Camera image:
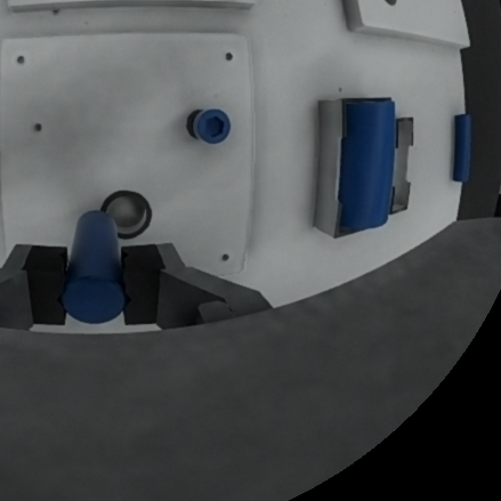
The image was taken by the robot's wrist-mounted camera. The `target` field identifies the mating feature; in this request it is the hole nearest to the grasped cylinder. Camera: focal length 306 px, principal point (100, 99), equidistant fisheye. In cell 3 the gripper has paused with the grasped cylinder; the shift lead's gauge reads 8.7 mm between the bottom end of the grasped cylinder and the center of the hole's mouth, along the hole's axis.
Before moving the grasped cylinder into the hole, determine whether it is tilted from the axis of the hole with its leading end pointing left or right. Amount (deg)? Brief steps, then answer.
Leading end at (96, 228)
30 mm back along its center line: (95, 264)
If it were straight, that would be at (88, 261)
The difference has a component of 6.8 px right
At about 3.29 px/mm, that's 6.8 / 3.29 = 2.1 mm
Its back end leans asin(2.1 / 30) = 4° that way, so its leading end points left
Answer: left, 4°

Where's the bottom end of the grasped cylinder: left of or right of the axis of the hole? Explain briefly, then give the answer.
Leading end at (96, 228), hole at (126, 215)
Gap along the axis ≈ 8.7 mm
Pushed straight in, it lands at (97, 221)
Its miss has a component of 27.5 px left
Scale that way ≈ 2.37 px/mm
Offset = 27.5 / 2.37 = 11.6 mm
Answer: left

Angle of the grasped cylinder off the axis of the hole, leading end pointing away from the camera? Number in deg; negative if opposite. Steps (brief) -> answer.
If it were straight, the grasped cylinder would be seen about 21° from end-on
It's seen about 22° from end-on
Its back end leans 22 - 21 = 1° away from the camera, so its leading end points toward the camera
Answer: -1

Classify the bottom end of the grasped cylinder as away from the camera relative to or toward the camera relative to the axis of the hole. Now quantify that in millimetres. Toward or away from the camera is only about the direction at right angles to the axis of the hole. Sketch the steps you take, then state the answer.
Leading end at (96, 228), hole at (126, 215)
Gap along the axis ≈ 8.7 mm
Pushed straight in, it lands at (97, 221)
Its miss has a component of 8.5 px away from the camera
Scale that way ≈ 2.19 px/mm
Offset = 8.5 / 2.19 = 3.9 mm
Answer: away, 3.9 mm

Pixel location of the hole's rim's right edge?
(146, 216)

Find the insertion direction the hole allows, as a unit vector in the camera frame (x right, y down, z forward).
[0.07, 0.07, 1.00]

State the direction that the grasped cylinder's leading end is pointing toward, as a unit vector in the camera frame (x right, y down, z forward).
[0.00, 0.04, 1.00]
